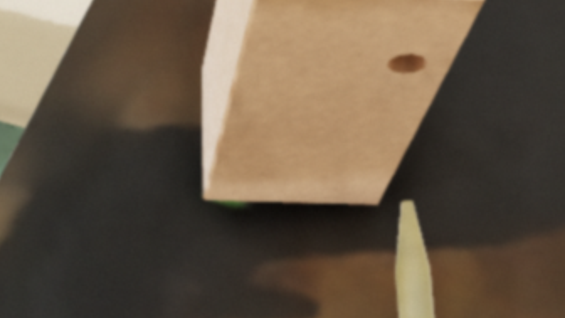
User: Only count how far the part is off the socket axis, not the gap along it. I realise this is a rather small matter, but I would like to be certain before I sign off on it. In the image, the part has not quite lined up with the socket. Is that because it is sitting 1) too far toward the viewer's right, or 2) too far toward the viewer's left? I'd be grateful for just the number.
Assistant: 2
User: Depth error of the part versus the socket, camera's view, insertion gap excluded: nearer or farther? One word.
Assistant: nearer
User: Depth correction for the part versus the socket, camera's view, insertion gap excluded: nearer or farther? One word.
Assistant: farther
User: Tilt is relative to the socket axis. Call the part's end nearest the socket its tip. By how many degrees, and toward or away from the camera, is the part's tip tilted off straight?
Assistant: 13 degrees, toward the camera.
